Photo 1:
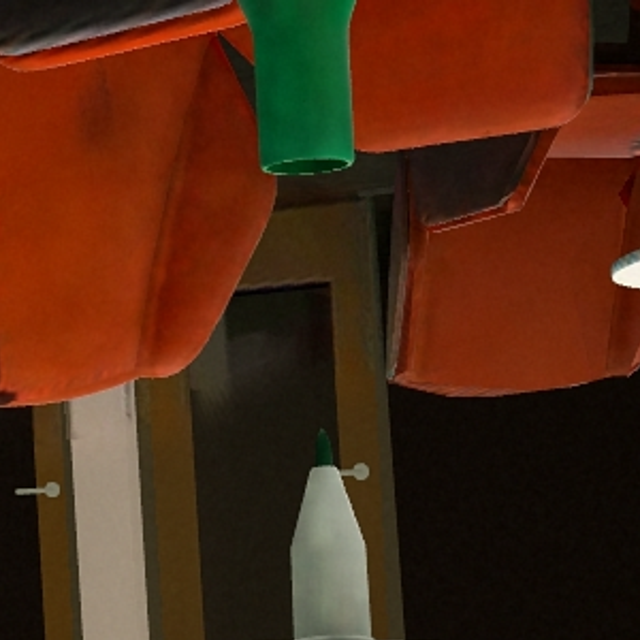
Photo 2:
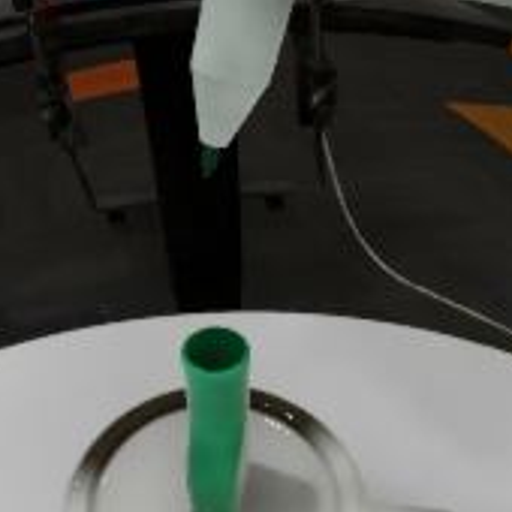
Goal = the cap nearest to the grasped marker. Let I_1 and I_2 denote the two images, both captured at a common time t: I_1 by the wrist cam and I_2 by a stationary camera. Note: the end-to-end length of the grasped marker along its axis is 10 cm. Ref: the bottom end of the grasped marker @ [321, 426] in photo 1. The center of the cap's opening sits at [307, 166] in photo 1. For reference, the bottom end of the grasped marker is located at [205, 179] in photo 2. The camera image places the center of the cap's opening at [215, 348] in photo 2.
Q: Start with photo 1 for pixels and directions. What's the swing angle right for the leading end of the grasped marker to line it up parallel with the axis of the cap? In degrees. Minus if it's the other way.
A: 0.0

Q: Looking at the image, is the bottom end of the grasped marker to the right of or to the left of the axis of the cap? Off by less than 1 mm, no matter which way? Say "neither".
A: neither

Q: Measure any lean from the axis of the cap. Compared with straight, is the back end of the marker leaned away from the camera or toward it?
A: Toward the camera

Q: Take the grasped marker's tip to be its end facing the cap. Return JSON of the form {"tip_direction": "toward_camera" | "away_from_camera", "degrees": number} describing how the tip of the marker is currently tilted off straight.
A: {"tip_direction": "away_from_camera", "degrees": 14.5}
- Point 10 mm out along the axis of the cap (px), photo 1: [311, 254]
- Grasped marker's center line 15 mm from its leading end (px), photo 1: [328, 555]
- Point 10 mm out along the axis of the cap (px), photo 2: [212, 300]
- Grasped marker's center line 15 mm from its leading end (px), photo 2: [232, 62]
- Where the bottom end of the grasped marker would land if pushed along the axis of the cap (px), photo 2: [216, 349]
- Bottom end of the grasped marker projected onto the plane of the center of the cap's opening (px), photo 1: [308, 166]
